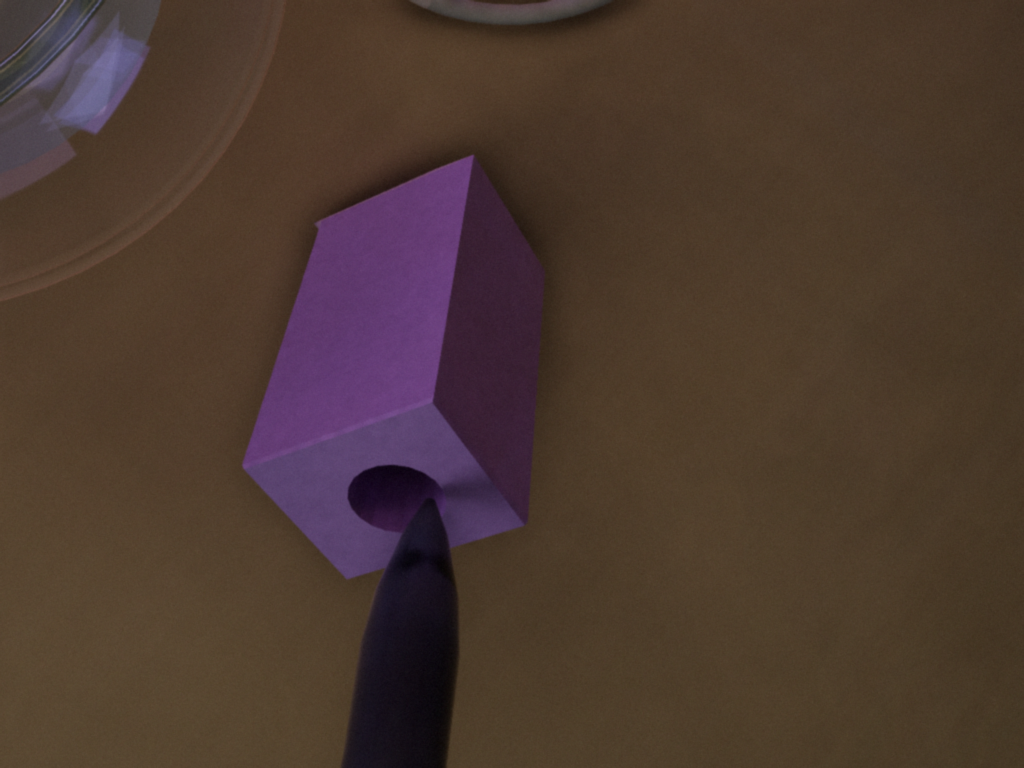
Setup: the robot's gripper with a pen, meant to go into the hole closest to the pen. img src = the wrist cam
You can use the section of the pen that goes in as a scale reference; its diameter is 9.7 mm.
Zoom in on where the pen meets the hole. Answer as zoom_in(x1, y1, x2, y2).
zoom_in(210, 328, 650, 768)
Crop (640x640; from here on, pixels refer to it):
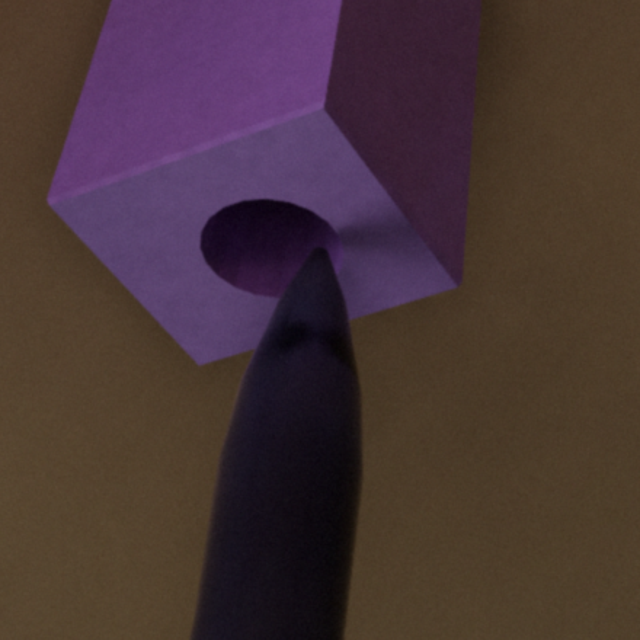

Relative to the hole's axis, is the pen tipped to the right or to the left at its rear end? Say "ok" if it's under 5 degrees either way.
ok

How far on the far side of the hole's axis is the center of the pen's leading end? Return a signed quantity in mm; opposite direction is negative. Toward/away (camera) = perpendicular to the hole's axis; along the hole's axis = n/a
-2.2

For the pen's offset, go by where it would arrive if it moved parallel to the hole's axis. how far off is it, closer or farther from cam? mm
closer, 2.2 mm

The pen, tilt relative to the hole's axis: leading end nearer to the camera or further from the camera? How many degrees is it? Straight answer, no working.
Further, 8 degrees

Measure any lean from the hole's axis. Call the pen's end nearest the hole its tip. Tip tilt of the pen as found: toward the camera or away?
As found, the tip is tilted 8° away from the camera.
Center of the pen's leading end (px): (319, 254)
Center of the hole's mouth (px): (272, 249)
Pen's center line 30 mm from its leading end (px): (279, 558)
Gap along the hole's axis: 1.7 mm
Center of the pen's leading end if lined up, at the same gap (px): (269, 265)
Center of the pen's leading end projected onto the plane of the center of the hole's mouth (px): (322, 238)
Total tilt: 8 degrees
